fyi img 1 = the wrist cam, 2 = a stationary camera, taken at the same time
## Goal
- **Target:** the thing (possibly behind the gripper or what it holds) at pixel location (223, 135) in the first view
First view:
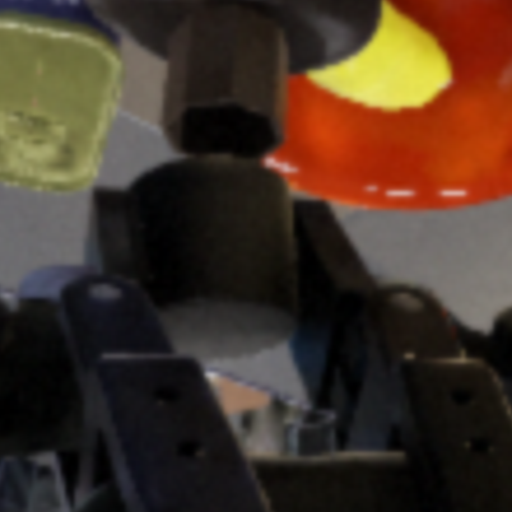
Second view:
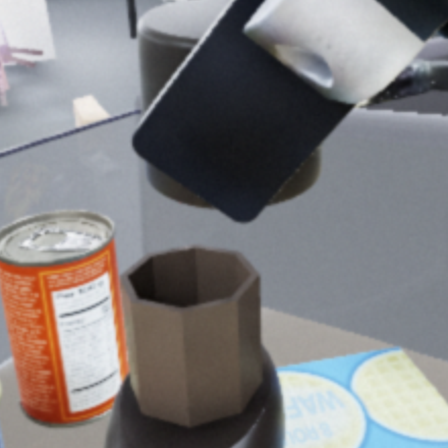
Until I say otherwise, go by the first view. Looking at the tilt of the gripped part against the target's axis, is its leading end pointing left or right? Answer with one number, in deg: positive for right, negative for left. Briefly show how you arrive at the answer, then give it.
Leading end at (206, 197)
20 mm back along its center line: (210, 300)
If it were straight, that would be at (196, 300)
The difference has a component of 13.5 px right
At about 5.85 px/mm, that's 13.5 / 5.85 = 2.3 mm
Its rear end leans asin(2.3 / 20) = 7° that way, so its leading end points left
Answer: -7

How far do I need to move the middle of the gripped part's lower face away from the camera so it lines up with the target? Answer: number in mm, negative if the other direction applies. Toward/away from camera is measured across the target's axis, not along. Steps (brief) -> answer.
The first view: leading end at (206, 197), target at (223, 135)
The second view: leading end at (233, 167), target at (188, 275)
Let g be the gap along the axis, d the offset away from the first view's camera, and s the offset to the right in the first view
s ≈ -2.1 mm
In the first view it looks 11.5 mm out along the axis: 0.84 g + 0.54 d = 11.5
In the second view it looks 9.1 mm across the axis (right is positive): -1.0 d - 0.04 s = 9.1
Solving: g = 19.5 mm, d = -9.0 mm
Answer: +9.0
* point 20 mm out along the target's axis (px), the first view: (215, 225)
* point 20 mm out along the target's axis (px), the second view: (181, 170)
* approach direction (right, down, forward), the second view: [0.03, 0.93, 0.37]
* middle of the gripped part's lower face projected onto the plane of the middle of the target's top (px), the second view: (237, 266)
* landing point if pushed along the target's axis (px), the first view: (214, 109)

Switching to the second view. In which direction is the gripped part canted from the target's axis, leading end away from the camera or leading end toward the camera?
away

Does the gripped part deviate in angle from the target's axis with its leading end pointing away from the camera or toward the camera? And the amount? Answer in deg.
7° away
